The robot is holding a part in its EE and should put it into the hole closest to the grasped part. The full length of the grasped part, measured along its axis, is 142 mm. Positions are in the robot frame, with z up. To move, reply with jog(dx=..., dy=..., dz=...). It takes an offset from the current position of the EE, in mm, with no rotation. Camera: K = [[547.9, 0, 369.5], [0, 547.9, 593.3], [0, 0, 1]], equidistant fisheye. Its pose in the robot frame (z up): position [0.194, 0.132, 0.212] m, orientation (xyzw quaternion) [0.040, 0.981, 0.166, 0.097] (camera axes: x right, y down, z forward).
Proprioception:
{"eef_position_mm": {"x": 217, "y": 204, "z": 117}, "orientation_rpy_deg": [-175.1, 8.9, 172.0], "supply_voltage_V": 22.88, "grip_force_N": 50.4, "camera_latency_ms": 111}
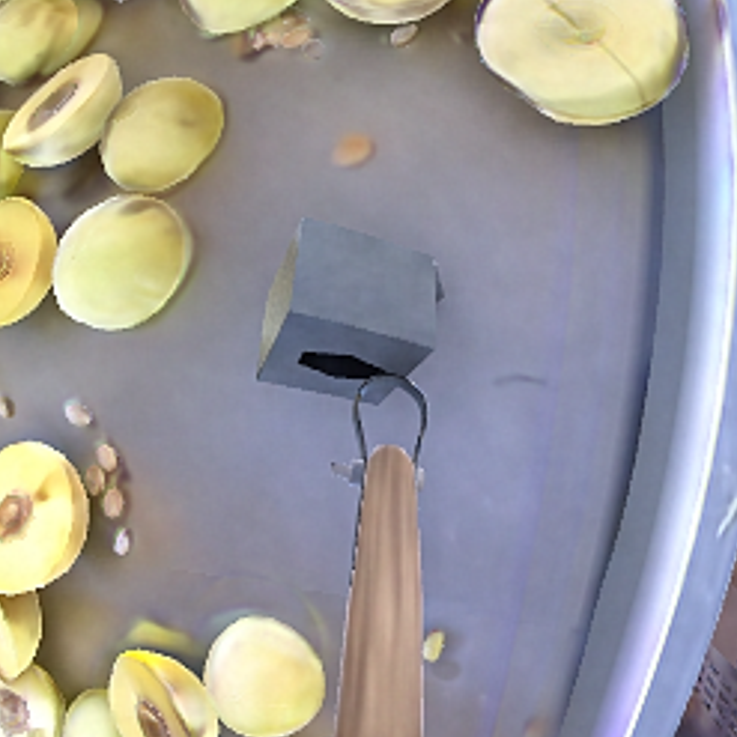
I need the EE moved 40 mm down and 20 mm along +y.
jog(dx=0, dy=20, dz=-40)
